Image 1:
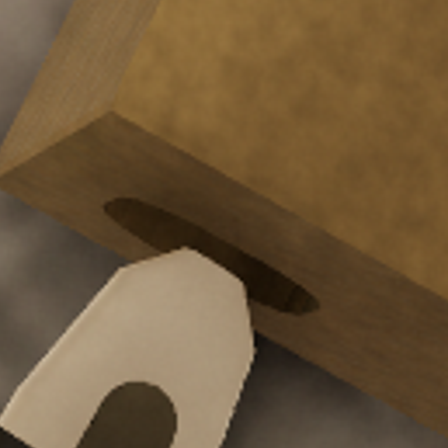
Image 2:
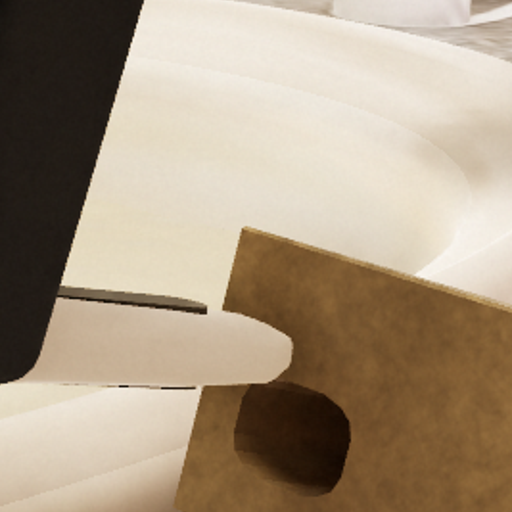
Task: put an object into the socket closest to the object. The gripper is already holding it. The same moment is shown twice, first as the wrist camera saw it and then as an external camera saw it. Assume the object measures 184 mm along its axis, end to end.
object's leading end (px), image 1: (212, 266)
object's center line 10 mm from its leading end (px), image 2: (176, 343)
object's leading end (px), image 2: (277, 349)
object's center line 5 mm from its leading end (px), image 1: (169, 340)
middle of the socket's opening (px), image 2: (290, 437)
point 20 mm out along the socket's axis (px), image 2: (98, 406)
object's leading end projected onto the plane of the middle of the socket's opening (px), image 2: (298, 354)

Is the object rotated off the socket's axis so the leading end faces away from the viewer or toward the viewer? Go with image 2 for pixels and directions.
toward

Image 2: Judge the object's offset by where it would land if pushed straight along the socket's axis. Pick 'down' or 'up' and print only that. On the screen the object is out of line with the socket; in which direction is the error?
up

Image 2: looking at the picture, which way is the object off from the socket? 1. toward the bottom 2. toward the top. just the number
2
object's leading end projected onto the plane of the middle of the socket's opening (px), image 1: (229, 229)

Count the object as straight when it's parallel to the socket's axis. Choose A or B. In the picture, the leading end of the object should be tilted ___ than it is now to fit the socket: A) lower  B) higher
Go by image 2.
A

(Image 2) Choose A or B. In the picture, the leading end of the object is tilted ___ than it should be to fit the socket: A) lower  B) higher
B
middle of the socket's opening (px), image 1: (210, 257)

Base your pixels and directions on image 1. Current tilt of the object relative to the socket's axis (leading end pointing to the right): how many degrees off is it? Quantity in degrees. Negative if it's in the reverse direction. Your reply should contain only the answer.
6

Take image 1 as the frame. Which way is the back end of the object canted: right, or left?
It's canted left.
